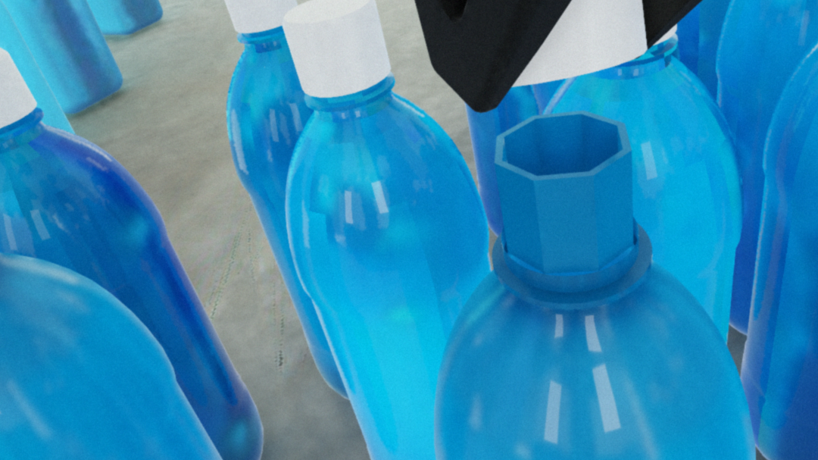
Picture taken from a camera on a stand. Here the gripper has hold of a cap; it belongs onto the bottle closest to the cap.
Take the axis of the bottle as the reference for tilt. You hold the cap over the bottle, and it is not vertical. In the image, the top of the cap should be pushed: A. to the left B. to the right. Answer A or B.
B
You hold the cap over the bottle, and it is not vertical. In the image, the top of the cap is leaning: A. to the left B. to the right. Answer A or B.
A
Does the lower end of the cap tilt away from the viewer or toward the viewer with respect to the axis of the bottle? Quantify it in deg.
toward, 15 degrees
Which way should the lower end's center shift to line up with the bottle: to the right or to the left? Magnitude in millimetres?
right, 0.4 mm
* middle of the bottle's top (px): (560, 142)
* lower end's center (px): (551, 65)
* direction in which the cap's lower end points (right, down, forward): [0.21, 0.93, 0.30]
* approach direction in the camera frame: [0.19, 0.82, 0.53]
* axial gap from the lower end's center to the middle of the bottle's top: 15.3 mm
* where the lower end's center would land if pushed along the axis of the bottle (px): (558, 143)
